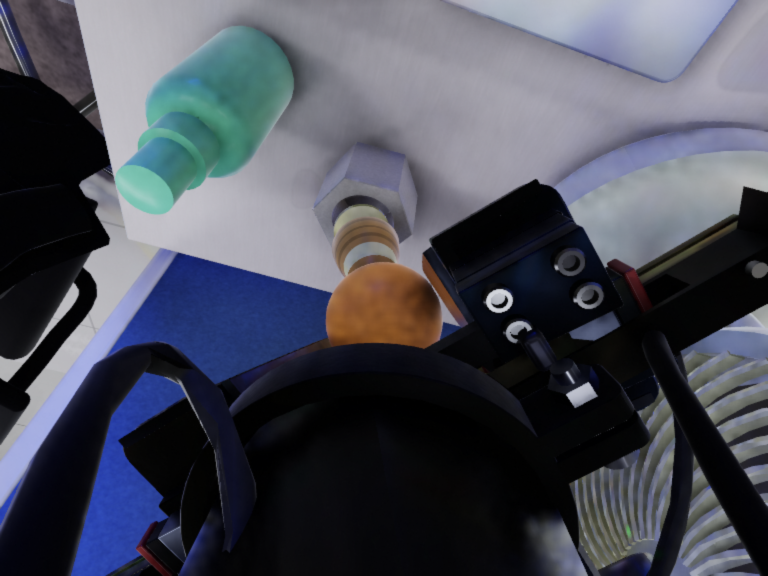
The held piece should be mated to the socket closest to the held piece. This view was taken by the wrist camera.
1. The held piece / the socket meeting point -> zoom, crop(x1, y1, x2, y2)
crop(200, 150, 510, 460)
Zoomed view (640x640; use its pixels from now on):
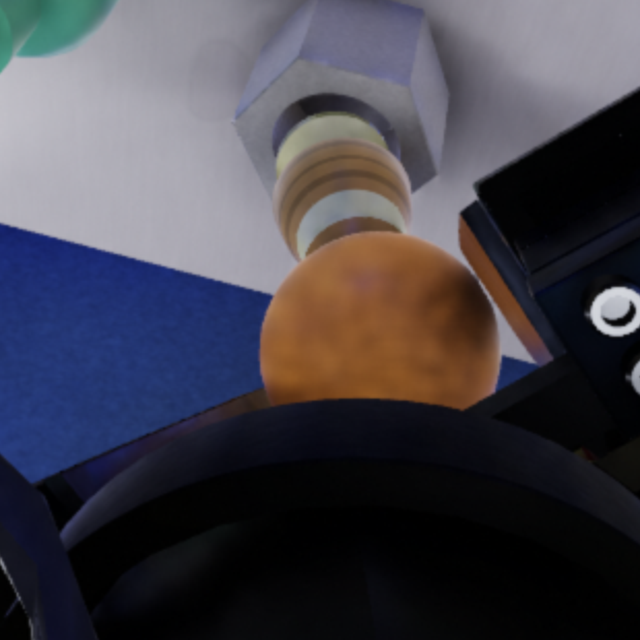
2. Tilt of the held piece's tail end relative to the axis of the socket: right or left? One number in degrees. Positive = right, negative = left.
12
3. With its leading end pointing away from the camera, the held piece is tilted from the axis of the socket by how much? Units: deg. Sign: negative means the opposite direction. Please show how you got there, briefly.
Leading end at (333, 165)
50 mm back along its center line: (358, 263)
If it were straight, that would be at (297, 301)
The difference has a component of 42.8 px towards the camera
At about 3.16 px/mm, that's 42.8 / 3.16 = 13.5 mm
Its tail end leans asin(13.5 / 50) = 16° that way, so its leading end points away from the camera
Answer: 16
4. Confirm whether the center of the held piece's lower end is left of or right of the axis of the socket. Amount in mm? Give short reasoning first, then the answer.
Leading end at (333, 165), socket at (335, 149)
Gap along the axis ≈ 7.1 mm
Pushed straight in, it lands at (337, 149)
Its miss has a component of 1.7 px right
Scale that way ≈ 3.76 px/mm
Offset = 1.7 / 3.76 = 0.5 mm
Answer: right, 0.5 mm
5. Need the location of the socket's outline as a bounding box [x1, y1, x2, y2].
[271, 93, 400, 199]
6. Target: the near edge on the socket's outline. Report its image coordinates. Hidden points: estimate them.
(349, 96)
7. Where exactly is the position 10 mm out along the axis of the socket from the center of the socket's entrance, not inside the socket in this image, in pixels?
(329, 172)
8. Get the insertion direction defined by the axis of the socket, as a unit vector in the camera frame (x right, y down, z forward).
[0.13, -0.70, 0.70]
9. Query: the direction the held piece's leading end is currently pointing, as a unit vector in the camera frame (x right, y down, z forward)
[-0.15, -0.53, 0.83]
